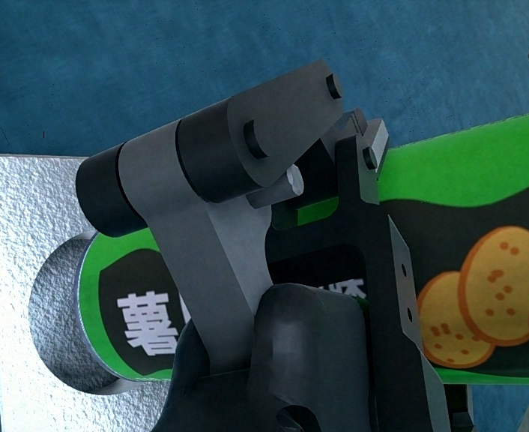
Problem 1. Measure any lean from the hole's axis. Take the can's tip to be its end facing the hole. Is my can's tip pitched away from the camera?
No.

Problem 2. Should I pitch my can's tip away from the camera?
Yes.

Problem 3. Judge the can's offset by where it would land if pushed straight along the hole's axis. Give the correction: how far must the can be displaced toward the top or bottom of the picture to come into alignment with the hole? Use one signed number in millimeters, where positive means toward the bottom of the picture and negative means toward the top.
+3.5 mm

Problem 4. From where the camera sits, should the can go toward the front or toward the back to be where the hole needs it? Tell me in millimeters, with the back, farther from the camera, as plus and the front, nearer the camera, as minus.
-6.7 mm

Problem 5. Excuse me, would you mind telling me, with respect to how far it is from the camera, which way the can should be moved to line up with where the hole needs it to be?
Nearer the camera
